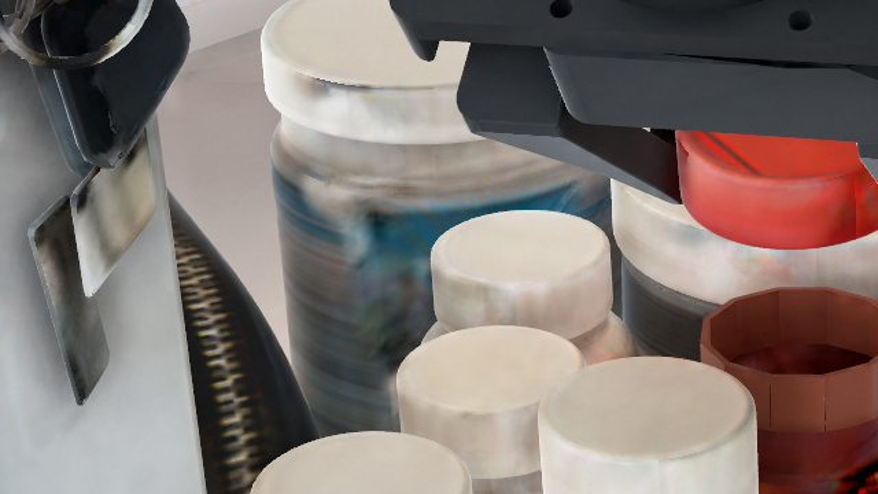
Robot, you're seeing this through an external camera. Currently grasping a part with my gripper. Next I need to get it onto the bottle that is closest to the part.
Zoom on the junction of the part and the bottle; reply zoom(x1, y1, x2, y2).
zoom(488, 10, 878, 400)
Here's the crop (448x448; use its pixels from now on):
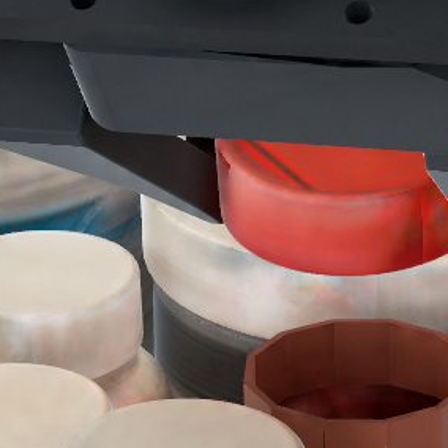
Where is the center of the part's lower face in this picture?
(356, 204)
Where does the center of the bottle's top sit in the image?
(358, 369)
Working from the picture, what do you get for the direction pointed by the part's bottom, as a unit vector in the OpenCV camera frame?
[0.12, 0.84, 0.54]
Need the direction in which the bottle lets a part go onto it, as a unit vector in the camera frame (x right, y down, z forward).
[0.08, 0.90, 0.43]
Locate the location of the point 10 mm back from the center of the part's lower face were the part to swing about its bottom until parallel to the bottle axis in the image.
(355, 151)
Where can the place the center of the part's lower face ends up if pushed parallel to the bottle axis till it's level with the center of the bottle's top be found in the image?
(359, 370)
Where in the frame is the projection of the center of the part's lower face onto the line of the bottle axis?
(355, 203)
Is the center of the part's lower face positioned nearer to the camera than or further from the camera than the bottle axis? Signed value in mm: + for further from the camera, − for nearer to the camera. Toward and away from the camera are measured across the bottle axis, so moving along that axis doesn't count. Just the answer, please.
-0.6
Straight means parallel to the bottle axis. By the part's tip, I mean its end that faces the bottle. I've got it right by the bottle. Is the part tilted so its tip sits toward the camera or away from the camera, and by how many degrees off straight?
Tip away from the camera, 8°
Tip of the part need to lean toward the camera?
Yes
